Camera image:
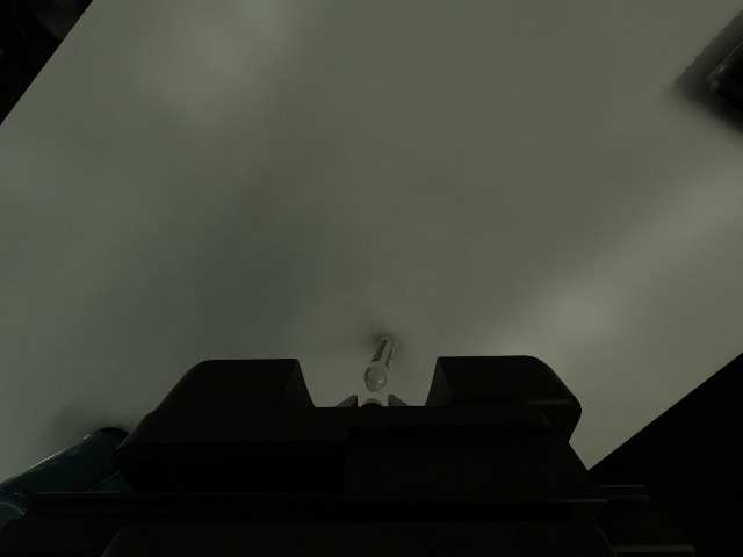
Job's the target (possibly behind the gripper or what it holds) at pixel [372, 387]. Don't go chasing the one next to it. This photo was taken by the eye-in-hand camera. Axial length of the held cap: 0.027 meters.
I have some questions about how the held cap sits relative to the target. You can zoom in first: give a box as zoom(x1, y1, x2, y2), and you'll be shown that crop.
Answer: zoom(310, 340, 430, 460)
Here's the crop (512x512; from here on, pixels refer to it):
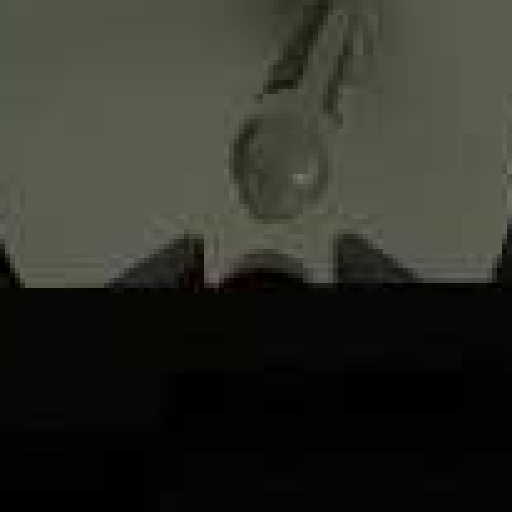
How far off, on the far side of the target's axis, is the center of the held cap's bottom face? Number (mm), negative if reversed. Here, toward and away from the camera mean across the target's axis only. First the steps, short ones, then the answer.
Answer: Leading end at (269, 306), target at (266, 203)
Gap along the axis ≈ 18.6 mm
Pushed straight on, it lands at (284, 243)
Its miss has a component of 33.1 px away from the camera
Scale that way ≈ 6.37 px/mm
Offset = 33.1 / 6.37 = 5.2 mm
So: +5.2
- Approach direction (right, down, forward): [0.13, -0.02, 0.99]
